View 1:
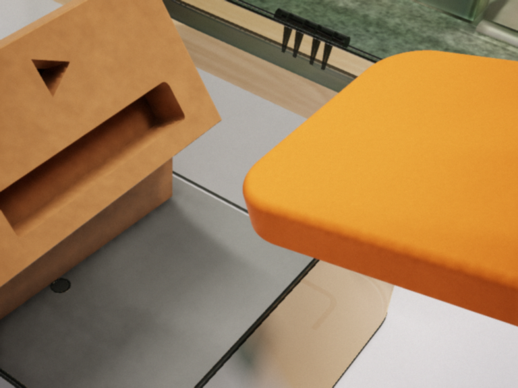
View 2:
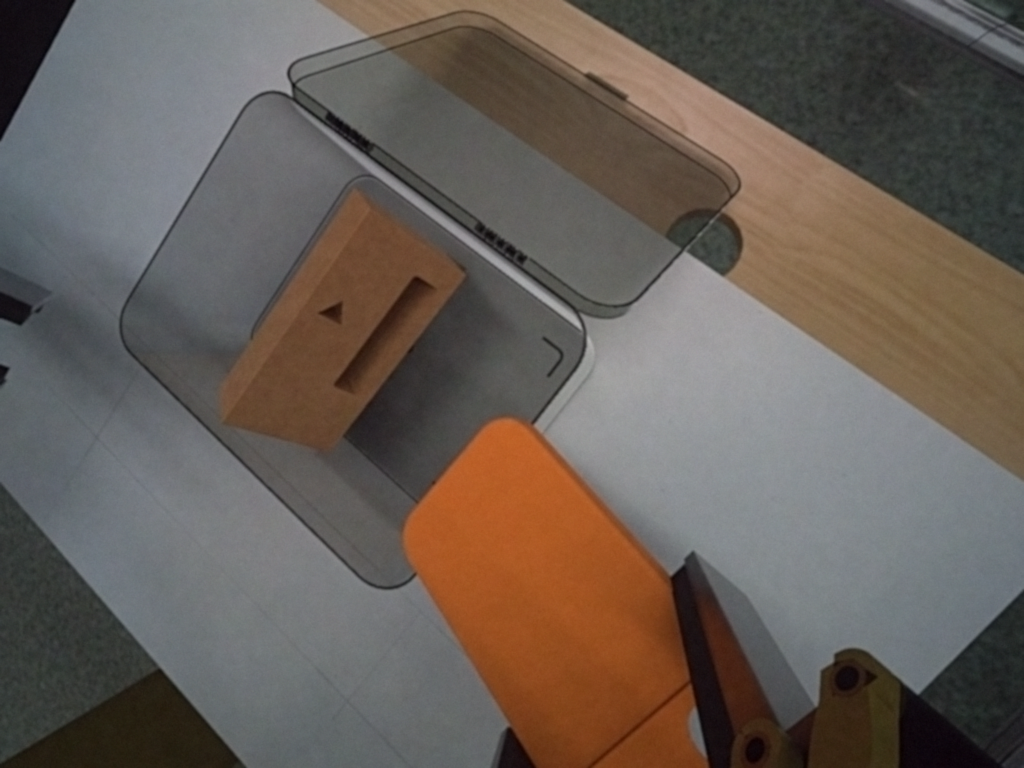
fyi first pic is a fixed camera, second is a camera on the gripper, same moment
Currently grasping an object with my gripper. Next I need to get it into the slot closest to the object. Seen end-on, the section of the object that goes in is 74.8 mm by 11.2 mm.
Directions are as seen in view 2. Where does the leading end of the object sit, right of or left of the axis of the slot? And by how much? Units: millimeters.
right, 0.4 mm
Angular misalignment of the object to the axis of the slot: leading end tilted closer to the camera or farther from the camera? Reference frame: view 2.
closer
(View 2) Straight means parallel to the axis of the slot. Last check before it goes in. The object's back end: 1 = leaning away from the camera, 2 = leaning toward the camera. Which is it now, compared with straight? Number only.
1
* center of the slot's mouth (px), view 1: [97, 154]
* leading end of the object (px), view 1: [317, 128]
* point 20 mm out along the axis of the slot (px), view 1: [129, 150]
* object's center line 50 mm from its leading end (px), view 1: [501, 168]
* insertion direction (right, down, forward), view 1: [-0.66, 0.02, 0.75]
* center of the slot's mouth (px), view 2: [384, 338]
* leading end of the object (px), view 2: [452, 470]
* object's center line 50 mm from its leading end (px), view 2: [528, 572]
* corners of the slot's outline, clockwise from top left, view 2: [415, 274], [438, 289], [356, 395], [332, 386]
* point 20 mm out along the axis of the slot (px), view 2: [394, 357]
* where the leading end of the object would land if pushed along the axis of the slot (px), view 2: [385, 337]
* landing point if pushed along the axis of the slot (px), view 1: [98, 154]
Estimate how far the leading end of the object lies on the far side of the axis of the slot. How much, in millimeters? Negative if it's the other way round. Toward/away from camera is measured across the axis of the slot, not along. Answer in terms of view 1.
+0.4
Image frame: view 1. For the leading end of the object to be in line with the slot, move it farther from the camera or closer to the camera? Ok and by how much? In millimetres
closer, 0.4 mm
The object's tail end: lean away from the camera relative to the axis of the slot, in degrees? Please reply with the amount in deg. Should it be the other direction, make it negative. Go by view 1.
+7
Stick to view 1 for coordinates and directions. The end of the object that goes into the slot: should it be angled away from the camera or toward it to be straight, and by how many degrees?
Away from the camera, 7°
